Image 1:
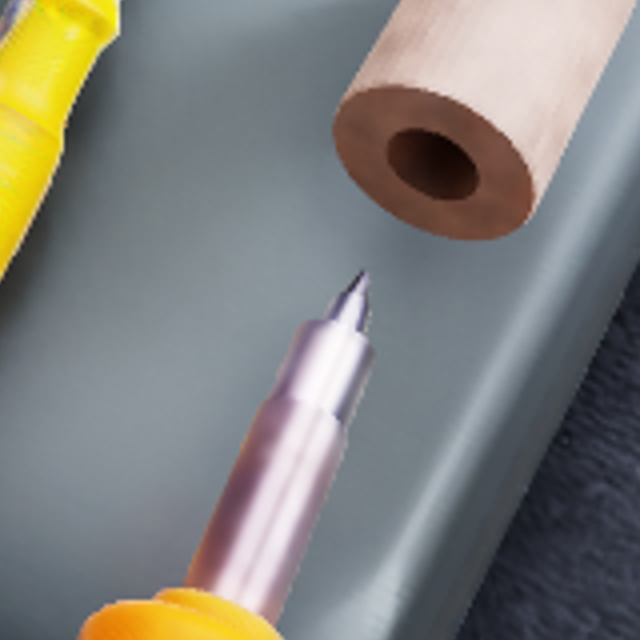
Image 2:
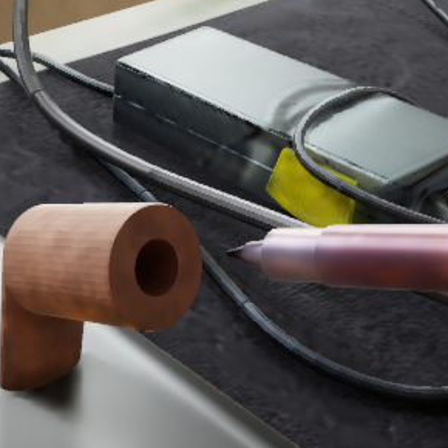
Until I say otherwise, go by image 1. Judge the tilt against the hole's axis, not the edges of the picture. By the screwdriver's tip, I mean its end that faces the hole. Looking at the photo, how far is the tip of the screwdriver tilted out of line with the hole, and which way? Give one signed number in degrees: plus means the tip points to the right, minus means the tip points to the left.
-5.3°
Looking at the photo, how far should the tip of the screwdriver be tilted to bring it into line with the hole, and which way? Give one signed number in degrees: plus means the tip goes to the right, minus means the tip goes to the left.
5.3°
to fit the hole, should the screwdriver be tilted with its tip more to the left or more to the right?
right
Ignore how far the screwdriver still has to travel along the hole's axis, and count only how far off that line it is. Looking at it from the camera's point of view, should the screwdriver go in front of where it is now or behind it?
behind
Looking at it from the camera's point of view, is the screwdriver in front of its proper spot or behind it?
front
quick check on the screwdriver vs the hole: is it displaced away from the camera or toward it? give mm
toward the camera, 3.4 mm
